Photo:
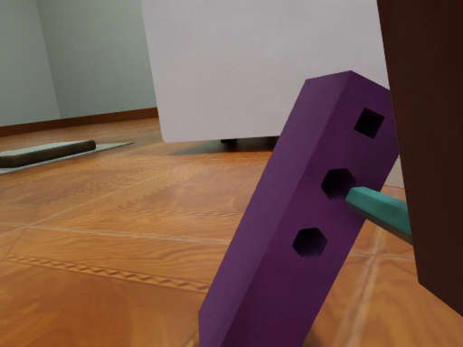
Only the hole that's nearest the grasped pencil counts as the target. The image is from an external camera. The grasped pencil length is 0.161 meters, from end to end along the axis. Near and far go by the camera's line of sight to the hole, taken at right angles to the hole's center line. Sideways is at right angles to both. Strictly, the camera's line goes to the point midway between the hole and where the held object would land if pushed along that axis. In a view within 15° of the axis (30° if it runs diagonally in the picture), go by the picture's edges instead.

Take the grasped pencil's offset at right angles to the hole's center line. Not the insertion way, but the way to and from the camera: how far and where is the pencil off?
3 mm too far from the camera

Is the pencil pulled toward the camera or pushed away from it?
pushed

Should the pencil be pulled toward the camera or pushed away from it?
pulled

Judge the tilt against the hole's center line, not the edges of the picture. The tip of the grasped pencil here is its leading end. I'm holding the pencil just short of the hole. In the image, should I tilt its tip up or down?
Up

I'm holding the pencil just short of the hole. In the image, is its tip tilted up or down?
Down

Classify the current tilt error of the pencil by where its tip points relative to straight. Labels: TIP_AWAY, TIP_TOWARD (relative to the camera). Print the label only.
TIP_AWAY

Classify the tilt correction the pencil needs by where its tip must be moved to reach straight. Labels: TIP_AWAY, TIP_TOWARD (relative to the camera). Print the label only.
TIP_TOWARD

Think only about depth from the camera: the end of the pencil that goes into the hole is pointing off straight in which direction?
Away from the camera

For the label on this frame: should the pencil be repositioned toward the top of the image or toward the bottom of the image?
Top

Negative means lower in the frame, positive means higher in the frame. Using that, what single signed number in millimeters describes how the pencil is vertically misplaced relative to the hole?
-1 mm

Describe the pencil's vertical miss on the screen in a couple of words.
Too far down
